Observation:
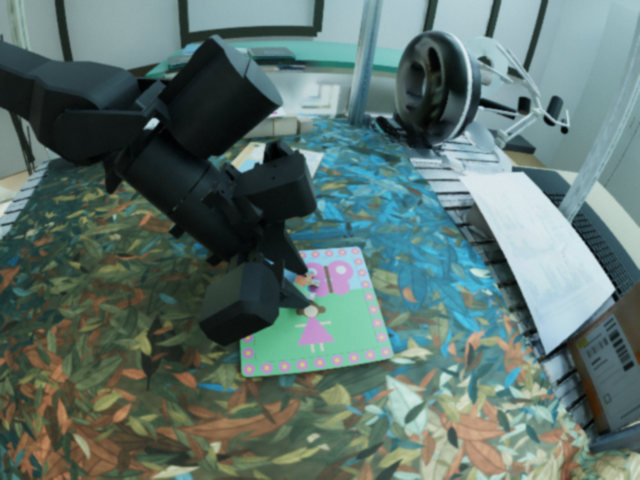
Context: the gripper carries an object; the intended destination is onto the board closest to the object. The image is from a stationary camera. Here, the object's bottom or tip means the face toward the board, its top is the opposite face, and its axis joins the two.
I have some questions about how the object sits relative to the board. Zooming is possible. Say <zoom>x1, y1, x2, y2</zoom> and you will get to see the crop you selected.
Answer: <zoom>160, 110, 420, 370</zoom>
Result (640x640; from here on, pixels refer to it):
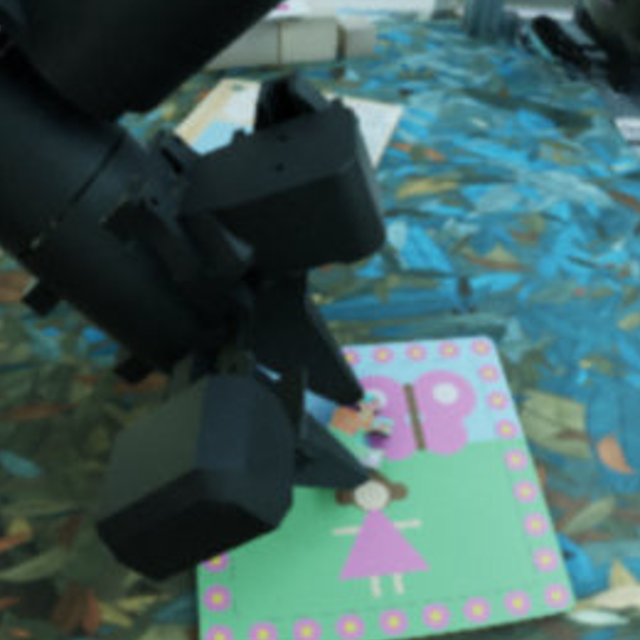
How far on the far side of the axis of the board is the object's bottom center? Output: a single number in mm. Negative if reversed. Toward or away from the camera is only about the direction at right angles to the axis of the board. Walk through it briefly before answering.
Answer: Bottom at [356, 440], board at [368, 476]
Gap along the axis ≈ 4.5 mm
Pushed straight on, it lands at [356, 446]
Its miss has a component of 28.7 px to the far side
Scale that way ≈ 1.95 px/mm
Offset = 28.7 / 1.95 = 14.7 mm
Final answer: 14.7
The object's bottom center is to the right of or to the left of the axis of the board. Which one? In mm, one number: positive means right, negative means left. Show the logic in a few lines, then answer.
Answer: Bottom at [356, 440], board at [368, 476]
Gap along the axis ≈ 4.5 mm
Pushed straight on, it lands at [356, 446]
Its miss has a component of 14.6 px left
Scale that way ≈ 2.31 px/mm
Offset = 14.6 / 2.31 = 6.3 mm
Final answer: -6.3
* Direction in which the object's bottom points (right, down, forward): [-0.10, 0.76, 0.65]
